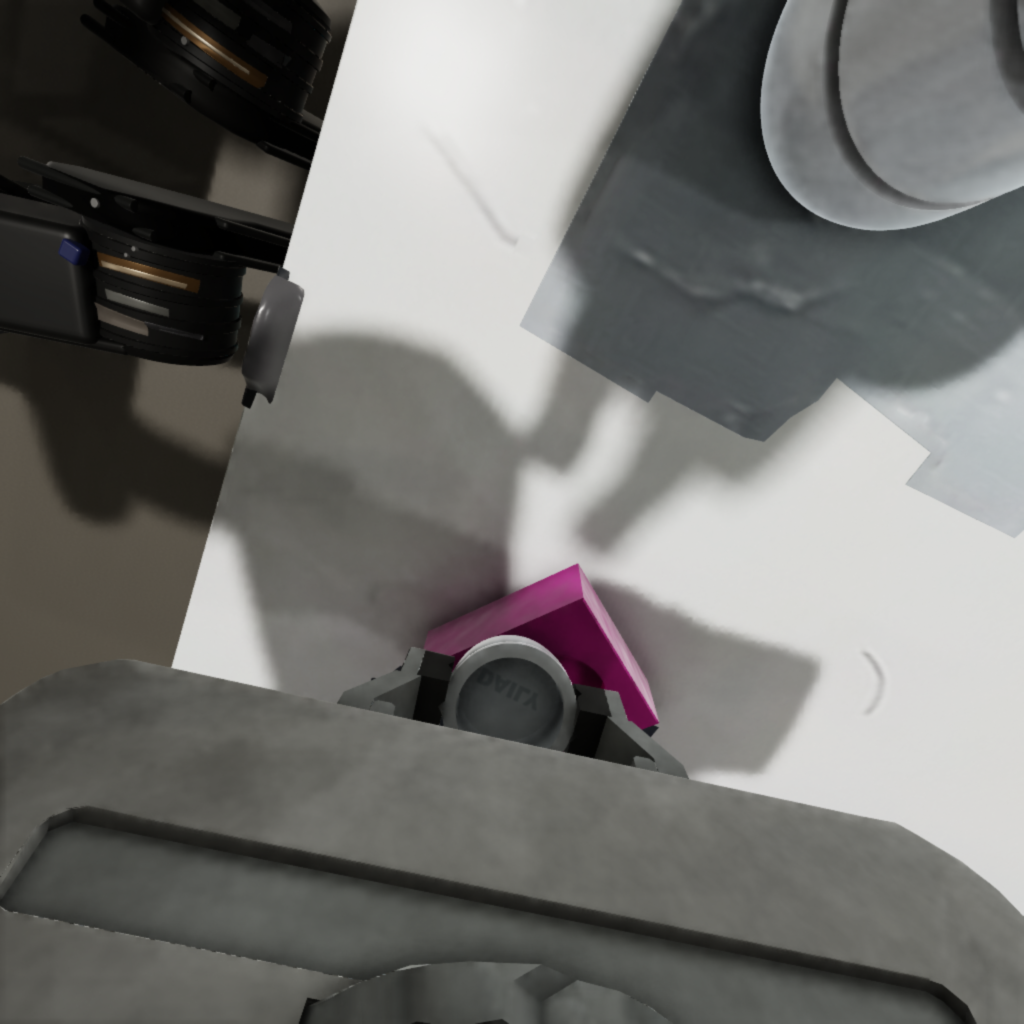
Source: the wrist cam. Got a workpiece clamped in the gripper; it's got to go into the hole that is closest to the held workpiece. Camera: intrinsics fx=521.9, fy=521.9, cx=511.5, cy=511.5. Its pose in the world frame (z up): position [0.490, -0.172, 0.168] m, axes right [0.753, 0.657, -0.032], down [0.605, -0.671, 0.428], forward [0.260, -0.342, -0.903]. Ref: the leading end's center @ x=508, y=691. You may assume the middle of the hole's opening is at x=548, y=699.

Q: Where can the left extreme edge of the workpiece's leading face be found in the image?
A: x=451, y=691

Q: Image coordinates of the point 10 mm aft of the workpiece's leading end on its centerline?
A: x=509, y=701

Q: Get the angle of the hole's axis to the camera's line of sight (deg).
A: 45

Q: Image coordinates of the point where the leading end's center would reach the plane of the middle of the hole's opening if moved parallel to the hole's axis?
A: x=509, y=662

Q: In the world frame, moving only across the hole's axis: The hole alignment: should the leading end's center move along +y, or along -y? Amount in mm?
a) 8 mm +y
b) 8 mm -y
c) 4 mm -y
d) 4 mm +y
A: c

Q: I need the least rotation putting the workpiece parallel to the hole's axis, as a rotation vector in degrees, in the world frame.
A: [23, 15, 0]

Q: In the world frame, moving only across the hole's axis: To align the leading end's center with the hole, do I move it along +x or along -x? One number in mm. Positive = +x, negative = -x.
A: +22

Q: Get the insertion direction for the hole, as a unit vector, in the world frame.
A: [0.00, 0.00, -1.00]

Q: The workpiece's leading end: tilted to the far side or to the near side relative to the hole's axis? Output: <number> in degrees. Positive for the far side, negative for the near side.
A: +27

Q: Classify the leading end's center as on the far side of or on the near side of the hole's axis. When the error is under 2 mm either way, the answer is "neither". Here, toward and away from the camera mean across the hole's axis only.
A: near side
